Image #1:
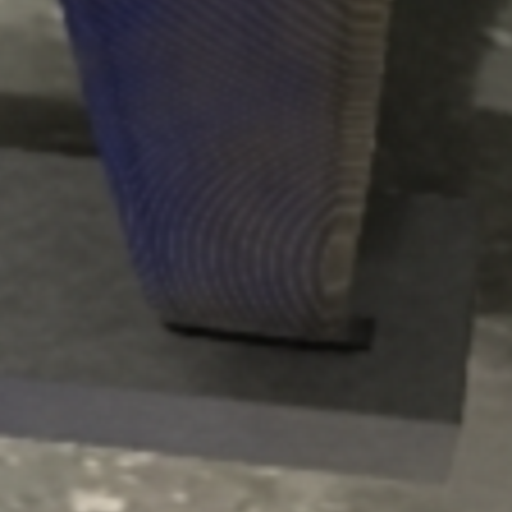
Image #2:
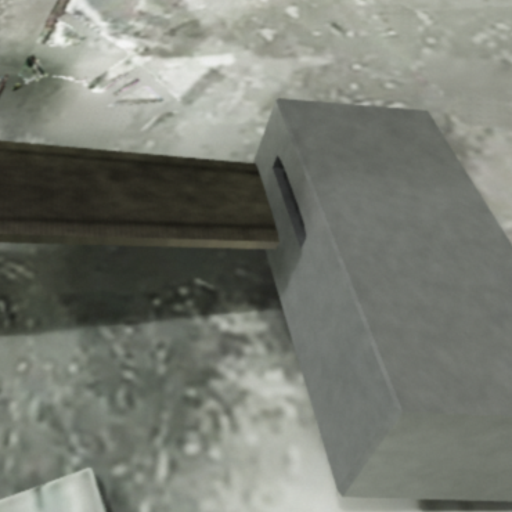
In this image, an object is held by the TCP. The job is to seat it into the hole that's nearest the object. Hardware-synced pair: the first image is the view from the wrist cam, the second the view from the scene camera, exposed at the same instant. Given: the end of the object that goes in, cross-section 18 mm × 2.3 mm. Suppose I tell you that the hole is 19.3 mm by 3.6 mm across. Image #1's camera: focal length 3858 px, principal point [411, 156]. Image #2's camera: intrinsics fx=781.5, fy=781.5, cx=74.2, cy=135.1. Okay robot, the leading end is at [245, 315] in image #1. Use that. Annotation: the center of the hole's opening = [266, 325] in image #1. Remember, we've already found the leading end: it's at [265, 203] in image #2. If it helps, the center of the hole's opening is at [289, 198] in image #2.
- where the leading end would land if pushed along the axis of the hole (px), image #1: [245, 326]
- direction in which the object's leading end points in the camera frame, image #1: [-0.02, 0.26, 0.97]

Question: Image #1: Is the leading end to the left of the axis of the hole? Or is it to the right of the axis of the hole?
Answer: left

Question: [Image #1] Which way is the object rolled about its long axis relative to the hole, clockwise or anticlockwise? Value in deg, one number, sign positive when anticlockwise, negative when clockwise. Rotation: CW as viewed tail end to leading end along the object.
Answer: -3

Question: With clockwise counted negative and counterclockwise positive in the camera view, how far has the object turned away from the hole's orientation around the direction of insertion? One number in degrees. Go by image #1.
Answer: -3°
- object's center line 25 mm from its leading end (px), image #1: [239, 247]

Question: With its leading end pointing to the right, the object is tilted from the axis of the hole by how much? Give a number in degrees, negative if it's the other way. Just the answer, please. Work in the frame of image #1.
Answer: 1

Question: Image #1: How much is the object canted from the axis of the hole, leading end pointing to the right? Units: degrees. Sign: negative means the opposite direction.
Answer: 1
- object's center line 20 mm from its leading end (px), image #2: [145, 195]

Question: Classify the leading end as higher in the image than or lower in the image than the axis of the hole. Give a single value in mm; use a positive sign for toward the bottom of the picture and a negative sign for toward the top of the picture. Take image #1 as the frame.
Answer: 0

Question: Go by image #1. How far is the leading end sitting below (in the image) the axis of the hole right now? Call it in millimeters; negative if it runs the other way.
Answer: 0
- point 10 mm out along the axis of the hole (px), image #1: [267, 299]
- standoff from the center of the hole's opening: 5 mm
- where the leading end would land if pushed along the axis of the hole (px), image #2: [292, 205]
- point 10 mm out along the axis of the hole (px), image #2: [230, 194]

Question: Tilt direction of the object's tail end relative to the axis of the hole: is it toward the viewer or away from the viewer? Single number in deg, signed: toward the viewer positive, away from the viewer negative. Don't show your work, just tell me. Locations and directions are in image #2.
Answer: 1
